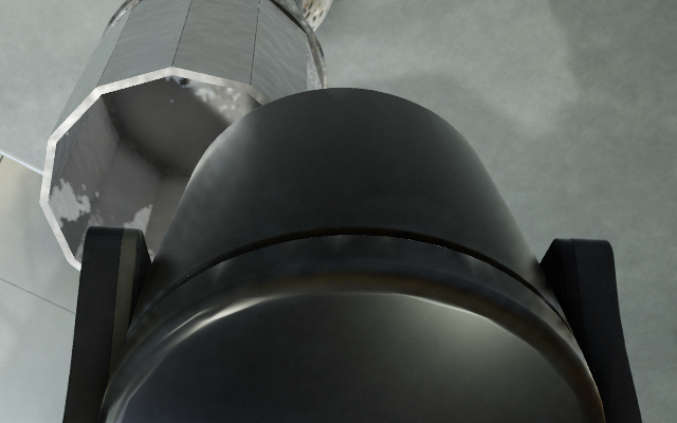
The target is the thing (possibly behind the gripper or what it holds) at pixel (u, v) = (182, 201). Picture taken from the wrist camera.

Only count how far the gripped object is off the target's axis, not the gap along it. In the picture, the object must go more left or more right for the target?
More left

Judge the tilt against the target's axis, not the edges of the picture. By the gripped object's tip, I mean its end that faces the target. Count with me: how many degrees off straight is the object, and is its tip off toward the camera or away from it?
3 degrees, toward the camera.

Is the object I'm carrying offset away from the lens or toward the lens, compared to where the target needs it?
It's offset toward the lens.

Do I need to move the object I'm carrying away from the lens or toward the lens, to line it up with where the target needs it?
I need to move it away from the lens.
